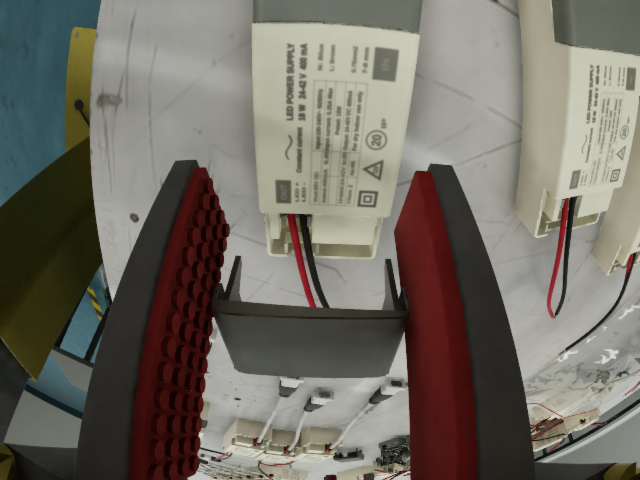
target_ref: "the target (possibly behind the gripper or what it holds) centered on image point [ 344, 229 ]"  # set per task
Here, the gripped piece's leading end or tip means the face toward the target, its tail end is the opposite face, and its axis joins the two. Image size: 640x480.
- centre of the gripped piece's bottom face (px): x=312, y=290
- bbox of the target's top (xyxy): [312, 211, 378, 245]
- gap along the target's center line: 26.3 mm
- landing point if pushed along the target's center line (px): x=314, y=227
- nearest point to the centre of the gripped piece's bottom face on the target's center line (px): x=350, y=292
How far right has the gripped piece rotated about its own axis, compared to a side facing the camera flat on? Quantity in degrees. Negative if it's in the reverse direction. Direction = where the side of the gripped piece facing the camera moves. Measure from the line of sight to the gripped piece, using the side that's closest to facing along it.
-2
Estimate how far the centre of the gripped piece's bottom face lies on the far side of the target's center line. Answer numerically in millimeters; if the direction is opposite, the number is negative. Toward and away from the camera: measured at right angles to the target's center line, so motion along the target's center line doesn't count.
-1.1
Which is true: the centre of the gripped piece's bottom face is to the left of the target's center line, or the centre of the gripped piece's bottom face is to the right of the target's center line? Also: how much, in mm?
left, 9.3 mm
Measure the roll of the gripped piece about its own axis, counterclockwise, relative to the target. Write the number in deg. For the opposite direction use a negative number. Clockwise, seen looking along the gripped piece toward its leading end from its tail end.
1
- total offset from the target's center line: 9.4 mm
